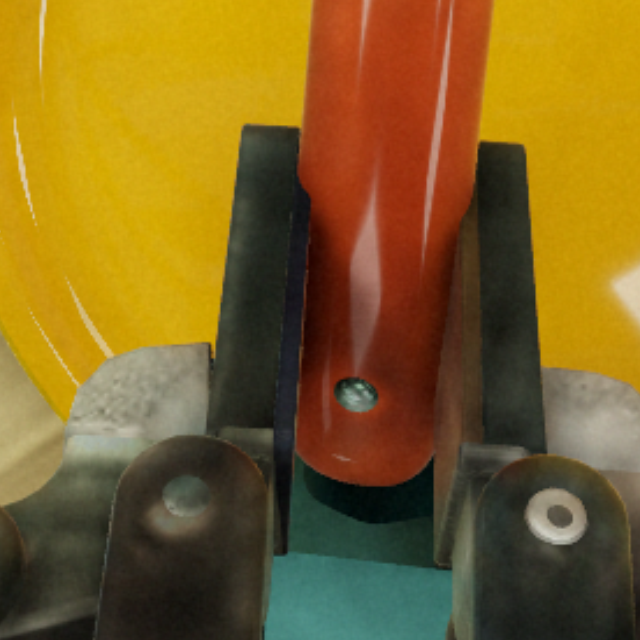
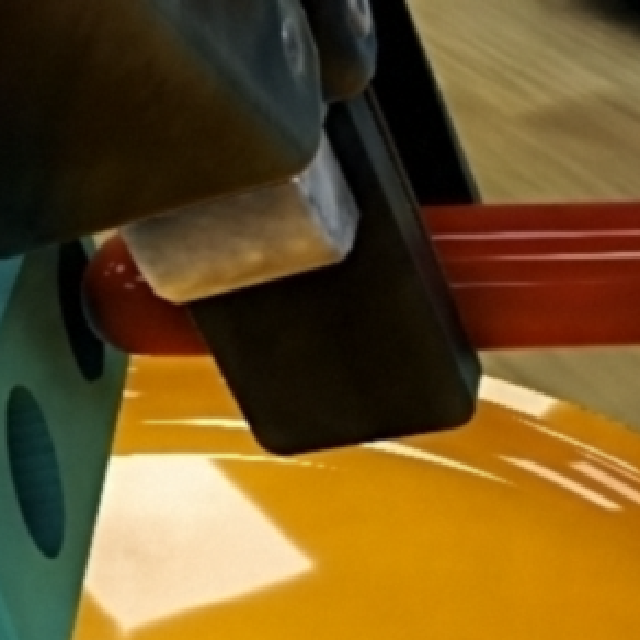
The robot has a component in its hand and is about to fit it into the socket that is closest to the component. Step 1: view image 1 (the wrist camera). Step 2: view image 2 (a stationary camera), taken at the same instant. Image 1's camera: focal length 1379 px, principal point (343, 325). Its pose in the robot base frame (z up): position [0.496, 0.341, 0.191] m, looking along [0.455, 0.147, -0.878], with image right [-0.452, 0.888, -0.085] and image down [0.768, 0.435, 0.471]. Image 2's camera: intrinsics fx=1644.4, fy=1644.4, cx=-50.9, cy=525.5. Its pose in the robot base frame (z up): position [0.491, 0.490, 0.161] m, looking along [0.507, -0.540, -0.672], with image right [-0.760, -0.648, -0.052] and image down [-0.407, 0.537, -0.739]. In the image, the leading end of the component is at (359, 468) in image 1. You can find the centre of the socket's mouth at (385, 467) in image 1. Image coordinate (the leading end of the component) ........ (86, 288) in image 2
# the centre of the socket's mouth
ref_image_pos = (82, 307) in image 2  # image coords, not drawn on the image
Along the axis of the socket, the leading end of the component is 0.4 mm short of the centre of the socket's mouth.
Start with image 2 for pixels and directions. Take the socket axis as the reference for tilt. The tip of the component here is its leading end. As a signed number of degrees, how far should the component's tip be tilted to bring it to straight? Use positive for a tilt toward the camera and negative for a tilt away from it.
+5°
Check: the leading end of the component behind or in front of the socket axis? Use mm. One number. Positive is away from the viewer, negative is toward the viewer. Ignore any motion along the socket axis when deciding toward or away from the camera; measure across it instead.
2.4
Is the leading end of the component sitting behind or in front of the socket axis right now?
behind
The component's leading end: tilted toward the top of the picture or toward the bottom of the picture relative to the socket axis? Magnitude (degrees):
11° up
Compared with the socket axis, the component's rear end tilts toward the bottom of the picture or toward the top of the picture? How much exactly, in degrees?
11° down
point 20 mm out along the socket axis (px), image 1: (364, 346)
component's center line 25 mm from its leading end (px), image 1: (374, 294)
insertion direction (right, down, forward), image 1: [0.13, 0.69, 0.71]
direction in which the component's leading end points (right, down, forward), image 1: [-0.05, 0.77, 0.63]
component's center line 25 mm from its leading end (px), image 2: (325, 280)
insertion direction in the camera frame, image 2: [-0.93, 0.18, 0.32]
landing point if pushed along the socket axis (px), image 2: (83, 289)
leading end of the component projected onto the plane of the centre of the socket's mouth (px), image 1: (359, 470)
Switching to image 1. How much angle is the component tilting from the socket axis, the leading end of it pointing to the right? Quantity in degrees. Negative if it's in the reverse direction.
-11
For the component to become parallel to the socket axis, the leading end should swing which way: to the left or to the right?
right
